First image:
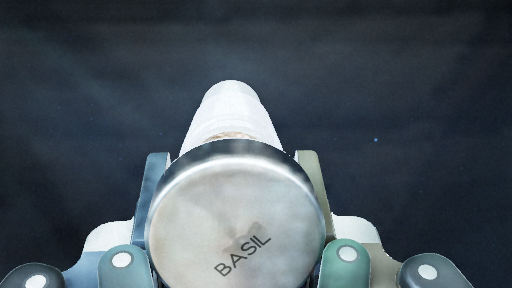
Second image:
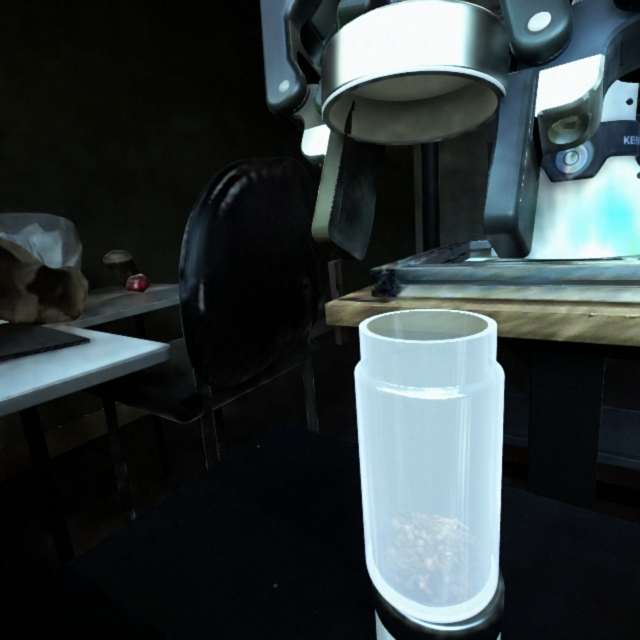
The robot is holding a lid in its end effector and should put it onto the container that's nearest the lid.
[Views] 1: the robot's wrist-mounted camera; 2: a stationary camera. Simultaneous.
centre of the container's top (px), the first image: x=232, y=175
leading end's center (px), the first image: x=234, y=213
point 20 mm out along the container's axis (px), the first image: x=232, y=193
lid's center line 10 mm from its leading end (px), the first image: x=235, y=234
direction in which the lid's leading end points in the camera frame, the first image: [-0.06, -0.38, 0.92]
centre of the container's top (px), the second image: x=425, y=323
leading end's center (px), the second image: x=409, y=116
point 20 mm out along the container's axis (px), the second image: x=423, y=253
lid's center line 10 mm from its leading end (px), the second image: x=410, y=73
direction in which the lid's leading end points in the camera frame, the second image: [0.00, 1.00, 0.09]
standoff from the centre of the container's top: 54.5 mm
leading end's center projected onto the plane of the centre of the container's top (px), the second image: x=415, y=328
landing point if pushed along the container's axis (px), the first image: x=233, y=159
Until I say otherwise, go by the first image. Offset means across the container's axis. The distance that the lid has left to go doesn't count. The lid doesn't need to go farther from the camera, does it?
Yes, it does.
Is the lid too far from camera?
No
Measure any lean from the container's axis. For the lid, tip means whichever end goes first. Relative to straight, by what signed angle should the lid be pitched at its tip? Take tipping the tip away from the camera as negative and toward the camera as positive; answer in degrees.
-9°
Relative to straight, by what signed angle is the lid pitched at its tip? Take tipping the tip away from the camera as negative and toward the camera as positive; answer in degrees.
+9°
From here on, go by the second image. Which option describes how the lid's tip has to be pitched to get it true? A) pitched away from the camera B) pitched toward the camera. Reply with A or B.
A
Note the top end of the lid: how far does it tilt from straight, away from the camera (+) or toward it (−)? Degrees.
9°
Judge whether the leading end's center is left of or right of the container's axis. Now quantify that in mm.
left, 2.8 mm
